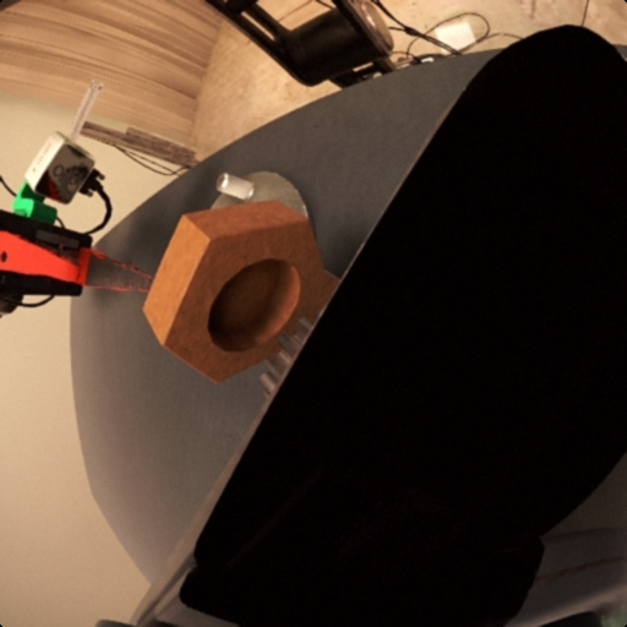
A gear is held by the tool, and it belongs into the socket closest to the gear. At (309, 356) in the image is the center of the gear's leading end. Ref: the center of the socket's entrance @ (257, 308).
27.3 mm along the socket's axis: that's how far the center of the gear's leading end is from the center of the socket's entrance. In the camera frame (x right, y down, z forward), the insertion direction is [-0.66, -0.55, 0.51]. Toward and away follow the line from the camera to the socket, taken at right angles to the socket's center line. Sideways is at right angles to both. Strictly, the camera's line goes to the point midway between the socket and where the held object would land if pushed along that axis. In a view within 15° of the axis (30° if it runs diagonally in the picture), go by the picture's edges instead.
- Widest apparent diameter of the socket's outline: 111 px
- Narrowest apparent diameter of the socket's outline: 71 px
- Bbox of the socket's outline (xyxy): [207, 259, 300, 351]

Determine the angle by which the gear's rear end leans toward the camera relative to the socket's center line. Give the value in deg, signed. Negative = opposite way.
5

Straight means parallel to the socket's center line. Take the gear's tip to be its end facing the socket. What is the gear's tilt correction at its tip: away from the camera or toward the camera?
The tip needs 5° toward the camera.
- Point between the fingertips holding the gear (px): (342, 379)
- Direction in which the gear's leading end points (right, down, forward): [-0.62, -0.52, 0.58]

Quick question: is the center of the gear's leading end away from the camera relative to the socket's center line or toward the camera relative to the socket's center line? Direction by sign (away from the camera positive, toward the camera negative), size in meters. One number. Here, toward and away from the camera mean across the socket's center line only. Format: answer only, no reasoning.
0.0061

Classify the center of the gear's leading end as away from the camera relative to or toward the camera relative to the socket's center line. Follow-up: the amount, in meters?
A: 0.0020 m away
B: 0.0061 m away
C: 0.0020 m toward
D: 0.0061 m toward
B
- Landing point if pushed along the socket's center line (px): (265, 314)
